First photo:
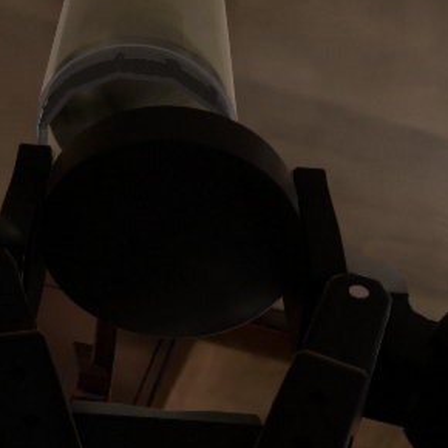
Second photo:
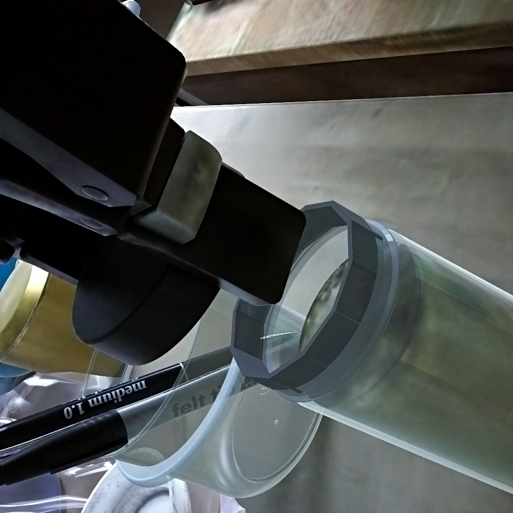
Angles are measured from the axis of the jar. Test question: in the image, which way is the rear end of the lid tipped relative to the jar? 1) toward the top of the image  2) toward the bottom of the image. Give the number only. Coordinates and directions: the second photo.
1
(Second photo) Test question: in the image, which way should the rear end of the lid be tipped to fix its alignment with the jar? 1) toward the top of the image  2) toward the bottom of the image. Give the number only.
2
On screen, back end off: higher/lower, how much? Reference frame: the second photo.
Higher, 2°
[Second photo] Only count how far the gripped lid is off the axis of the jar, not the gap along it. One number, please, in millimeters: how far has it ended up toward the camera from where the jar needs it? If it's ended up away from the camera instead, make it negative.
-7.1 mm
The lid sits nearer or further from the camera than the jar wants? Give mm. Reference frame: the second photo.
Further, 7.1 mm.
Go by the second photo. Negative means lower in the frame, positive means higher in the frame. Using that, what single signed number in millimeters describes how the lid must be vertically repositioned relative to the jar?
+6.9 mm
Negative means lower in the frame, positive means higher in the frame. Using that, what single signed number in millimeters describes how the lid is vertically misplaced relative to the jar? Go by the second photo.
-6.9 mm
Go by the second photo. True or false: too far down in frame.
True
